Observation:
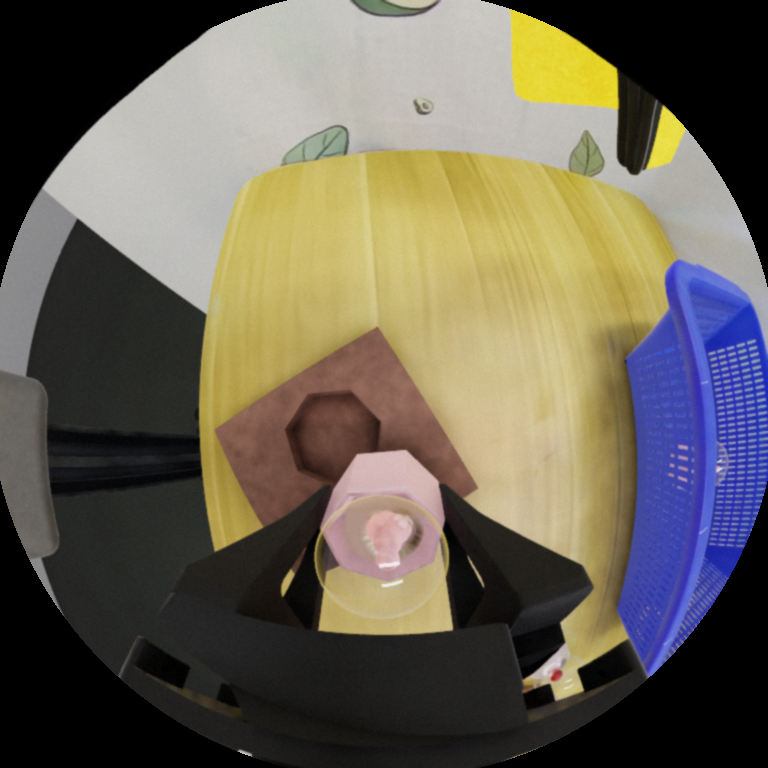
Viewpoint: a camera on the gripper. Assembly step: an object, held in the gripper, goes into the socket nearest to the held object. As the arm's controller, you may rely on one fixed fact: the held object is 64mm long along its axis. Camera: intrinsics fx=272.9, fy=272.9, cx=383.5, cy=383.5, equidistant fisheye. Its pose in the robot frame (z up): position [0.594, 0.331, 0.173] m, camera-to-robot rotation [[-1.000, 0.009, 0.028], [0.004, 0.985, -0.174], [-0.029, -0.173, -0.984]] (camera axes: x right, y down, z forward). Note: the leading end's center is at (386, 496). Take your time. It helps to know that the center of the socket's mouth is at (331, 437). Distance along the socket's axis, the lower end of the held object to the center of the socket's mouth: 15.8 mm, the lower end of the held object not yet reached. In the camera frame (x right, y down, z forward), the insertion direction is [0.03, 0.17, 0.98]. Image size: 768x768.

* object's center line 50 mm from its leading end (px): (383, 568)
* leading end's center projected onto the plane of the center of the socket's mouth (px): (387, 489)
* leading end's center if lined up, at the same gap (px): (324, 438)
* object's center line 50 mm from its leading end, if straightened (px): (383, 535)
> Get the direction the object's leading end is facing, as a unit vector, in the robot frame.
[0.00, -0.24, -0.97]
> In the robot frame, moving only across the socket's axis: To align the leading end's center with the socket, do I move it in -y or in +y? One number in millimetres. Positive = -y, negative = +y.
27.0
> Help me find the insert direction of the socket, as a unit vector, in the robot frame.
[0.00, 0.00, -1.00]
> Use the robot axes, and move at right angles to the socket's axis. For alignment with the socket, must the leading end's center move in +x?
yes
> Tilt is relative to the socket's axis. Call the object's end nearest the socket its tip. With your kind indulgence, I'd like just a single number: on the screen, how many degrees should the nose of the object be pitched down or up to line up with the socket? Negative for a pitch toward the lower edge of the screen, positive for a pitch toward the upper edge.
-14°
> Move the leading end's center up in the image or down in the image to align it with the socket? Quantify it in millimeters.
up, 26.9 mm
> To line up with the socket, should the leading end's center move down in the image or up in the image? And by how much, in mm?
up, 26.9 mm
